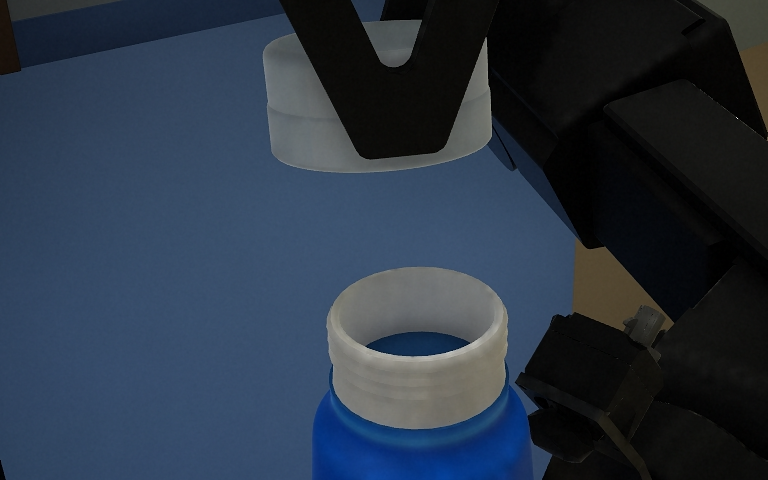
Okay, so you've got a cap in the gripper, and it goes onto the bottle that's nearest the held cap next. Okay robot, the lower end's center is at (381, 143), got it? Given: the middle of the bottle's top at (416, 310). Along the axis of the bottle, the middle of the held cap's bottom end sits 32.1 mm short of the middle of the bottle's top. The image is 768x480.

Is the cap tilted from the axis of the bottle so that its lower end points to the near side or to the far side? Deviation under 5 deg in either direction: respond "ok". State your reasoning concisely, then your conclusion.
Lower end at (381, 143)
20 mm back along its center line: (373, 36)
If it were straight, that would be at (377, 40)
The difference has a component of 6.7 px to the far side
At about 1.86 px/mm, that's 6.7 / 1.86 = 3.6 mm
Its top leans asin(3.6 / 20) = 10° that way, so its lower end points to the near side
So: Near side

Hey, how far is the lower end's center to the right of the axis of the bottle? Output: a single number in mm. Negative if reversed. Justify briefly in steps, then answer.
Lower end at (381, 143), bottle at (416, 310)
Gap along the axis ≈ 32.1 mm
Pushed straight on, it lands at (388, 289)
Its miss has a component of 27.2 px left
Scale that way ≈ 5.06 px/mm
Offset = 27.2 / 5.06 = 5.4 mm
So: -5.4

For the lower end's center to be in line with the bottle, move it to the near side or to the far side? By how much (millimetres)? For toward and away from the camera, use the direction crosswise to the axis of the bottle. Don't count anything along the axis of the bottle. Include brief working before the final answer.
Lower end at (381, 143), bottle at (416, 310)
Gap along the axis ≈ 32.1 mm
Pushed straight on, it lands at (388, 289)
Its miss has a component of 22.5 px to the far side
Scale that way ≈ 2.72 px/mm
Offset = 22.5 / 2.72 = 8.3 mm
So: 8.3 mm to the near side
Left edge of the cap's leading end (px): (272, 151)
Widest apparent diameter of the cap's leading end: 221 px
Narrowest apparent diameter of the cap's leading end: 54 px
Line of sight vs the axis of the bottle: 57 deg
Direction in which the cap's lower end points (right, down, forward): [0.07, 0.94, 0.32]
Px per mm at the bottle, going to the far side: 2.8
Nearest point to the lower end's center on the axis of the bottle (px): (411, 161)
